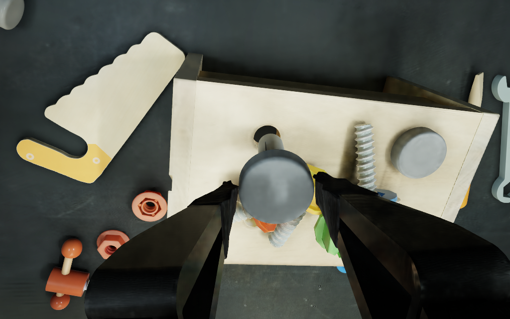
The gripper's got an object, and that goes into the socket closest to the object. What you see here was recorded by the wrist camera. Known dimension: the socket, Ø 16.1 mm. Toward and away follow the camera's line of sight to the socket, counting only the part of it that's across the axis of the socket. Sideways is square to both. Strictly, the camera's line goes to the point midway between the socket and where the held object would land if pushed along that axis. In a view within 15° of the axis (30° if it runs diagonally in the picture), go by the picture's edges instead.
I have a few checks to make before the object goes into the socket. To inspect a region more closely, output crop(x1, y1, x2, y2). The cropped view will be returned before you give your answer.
crop(220, 120, 320, 220)
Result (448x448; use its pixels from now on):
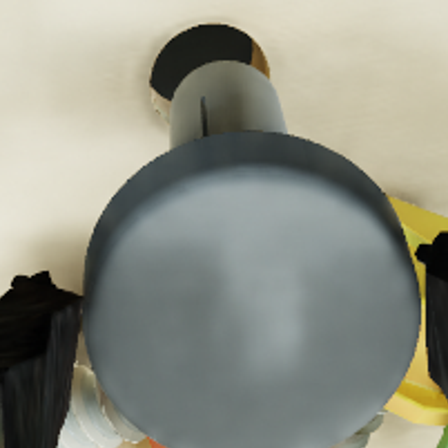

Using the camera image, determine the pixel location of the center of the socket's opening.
(210, 81)

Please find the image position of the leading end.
(225, 111)

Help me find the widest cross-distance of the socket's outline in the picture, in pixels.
121 px

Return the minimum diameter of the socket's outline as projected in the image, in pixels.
111 px

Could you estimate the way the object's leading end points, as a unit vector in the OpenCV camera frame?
[-0.01, -0.41, 0.91]

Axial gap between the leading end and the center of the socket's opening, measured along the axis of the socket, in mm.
11 mm

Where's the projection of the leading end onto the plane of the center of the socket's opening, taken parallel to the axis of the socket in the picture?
(210, 80)

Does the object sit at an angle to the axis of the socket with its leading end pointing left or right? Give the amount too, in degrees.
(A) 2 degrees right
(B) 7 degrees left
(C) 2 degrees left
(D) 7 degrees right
D

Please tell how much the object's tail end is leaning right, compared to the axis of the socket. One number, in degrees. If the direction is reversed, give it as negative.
-7

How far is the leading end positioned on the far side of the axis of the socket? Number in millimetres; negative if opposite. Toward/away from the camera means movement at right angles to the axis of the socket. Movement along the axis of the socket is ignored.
0
